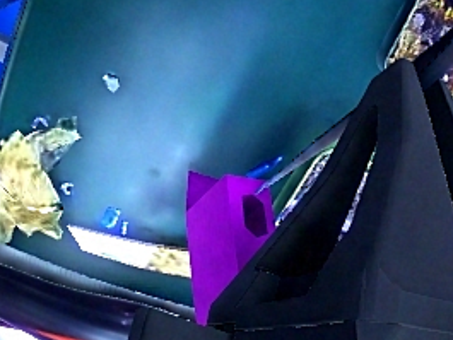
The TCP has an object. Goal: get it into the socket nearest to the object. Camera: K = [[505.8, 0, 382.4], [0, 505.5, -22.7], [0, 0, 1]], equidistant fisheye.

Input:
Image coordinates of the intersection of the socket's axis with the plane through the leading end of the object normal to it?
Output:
(261, 210)

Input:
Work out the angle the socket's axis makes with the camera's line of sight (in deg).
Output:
36°

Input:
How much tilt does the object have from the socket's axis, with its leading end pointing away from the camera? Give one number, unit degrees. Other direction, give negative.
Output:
2

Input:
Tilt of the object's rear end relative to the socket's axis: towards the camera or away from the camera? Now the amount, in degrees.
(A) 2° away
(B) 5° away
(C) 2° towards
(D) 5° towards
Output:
C

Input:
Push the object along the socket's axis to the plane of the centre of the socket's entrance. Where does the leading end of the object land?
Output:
(257, 213)

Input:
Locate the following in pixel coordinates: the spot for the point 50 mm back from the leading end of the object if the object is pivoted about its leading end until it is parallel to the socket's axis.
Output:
(339, 148)

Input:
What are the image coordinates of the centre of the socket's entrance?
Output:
(254, 215)

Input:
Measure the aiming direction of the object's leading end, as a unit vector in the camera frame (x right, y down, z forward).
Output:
[-0.60, 0.66, 0.45]

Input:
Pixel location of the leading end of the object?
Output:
(264, 207)

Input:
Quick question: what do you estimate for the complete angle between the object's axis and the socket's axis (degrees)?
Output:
2°
